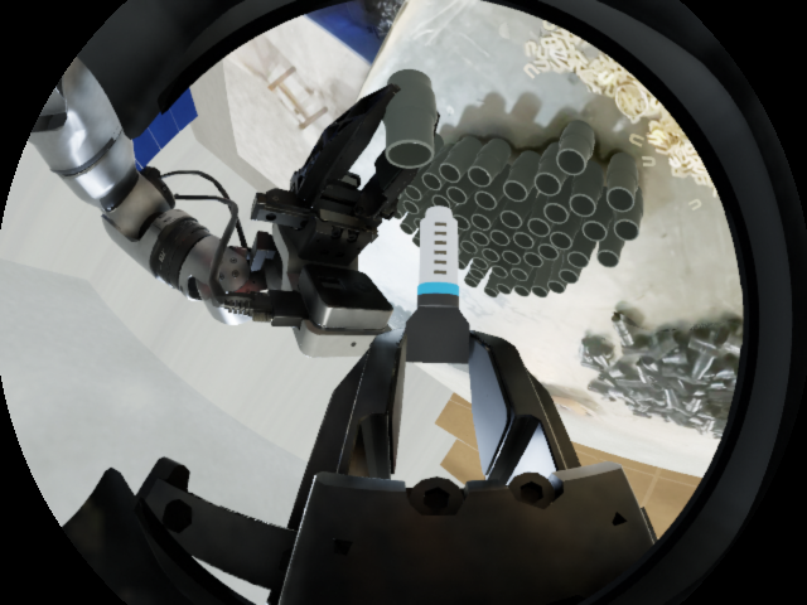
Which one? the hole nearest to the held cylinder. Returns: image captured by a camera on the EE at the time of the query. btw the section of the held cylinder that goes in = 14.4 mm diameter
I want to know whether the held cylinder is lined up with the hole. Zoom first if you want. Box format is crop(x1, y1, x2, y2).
crop(320, 120, 580, 380)
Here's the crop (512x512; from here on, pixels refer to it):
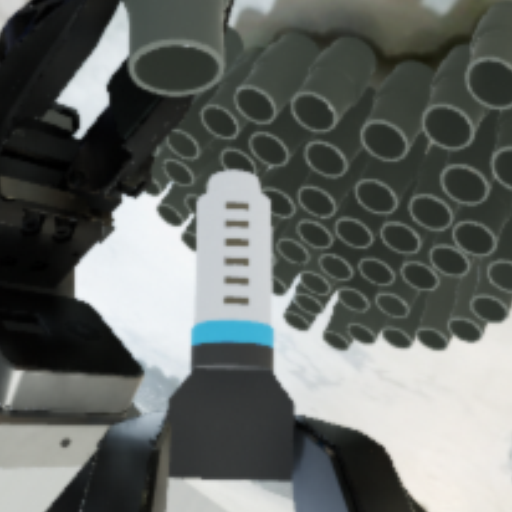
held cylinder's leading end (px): [234, 181]
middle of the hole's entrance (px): [176, 71]
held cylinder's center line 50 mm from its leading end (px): [230, 435]
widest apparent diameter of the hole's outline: 85 px
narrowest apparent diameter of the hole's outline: 49 px
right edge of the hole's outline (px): [219, 70]
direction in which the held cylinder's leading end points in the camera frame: [0.04, -0.99, 0.13]
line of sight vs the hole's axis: 53°
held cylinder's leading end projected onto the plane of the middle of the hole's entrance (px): [228, 74]
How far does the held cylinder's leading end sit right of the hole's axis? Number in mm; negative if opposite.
+11
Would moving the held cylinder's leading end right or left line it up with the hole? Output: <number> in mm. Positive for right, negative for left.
-11
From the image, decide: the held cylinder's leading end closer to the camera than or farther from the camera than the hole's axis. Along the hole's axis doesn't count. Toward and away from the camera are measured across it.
farther
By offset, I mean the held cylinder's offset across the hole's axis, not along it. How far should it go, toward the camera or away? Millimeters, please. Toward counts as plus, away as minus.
+2 mm
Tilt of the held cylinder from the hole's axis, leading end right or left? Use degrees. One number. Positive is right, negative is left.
+2
